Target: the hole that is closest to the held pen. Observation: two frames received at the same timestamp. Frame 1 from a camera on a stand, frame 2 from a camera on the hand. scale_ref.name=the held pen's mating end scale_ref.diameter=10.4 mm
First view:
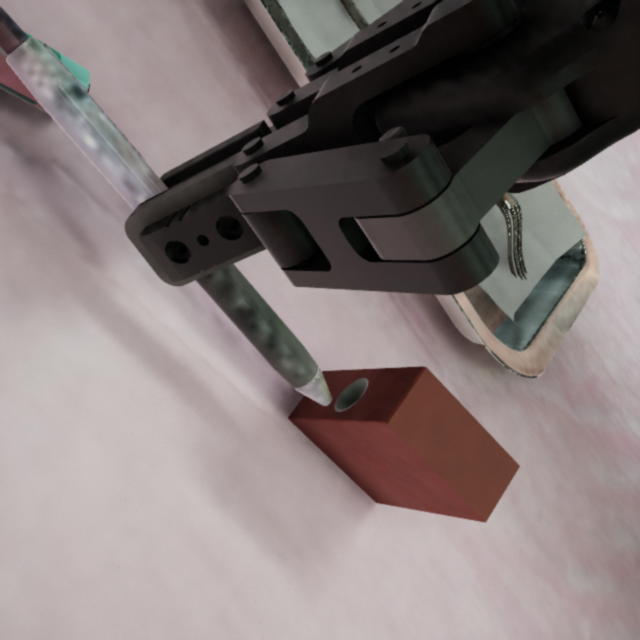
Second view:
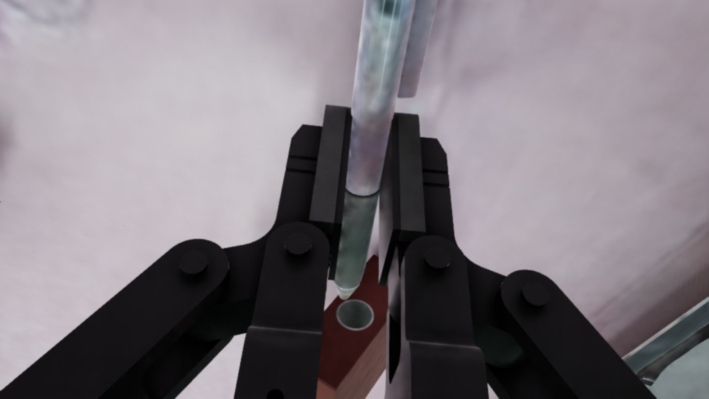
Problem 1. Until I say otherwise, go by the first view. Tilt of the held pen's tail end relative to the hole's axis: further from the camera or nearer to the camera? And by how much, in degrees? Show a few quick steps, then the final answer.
If it were straight, the held pen would be seen about 67° from end-on
It's seen about 65° from end-on
Its tail end leans 67 - 65 = 2° nearer to the camera, so its leading end points further from the camera
=> 2 deg nearer

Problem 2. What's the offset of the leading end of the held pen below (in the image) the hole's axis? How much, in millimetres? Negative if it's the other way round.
6.1
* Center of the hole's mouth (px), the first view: (351, 394)
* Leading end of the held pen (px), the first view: (328, 402)
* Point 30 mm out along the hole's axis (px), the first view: (279, 322)
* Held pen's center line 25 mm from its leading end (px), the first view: (273, 339)
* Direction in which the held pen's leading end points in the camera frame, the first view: [0.60, 0.72, 0.35]
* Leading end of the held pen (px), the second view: (344, 296)
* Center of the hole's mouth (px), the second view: (355, 314)
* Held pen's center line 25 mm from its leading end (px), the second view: (351, 249)
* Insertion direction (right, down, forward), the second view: [-0.09, 0.75, 0.66]
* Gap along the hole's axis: 3.4 mm
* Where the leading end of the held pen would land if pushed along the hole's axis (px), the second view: (343, 302)
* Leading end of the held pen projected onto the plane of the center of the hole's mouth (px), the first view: (336, 410)

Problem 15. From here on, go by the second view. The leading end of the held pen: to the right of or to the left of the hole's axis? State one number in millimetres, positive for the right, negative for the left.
-4.5

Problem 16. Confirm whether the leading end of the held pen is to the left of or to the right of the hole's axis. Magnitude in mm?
4.5 mm left
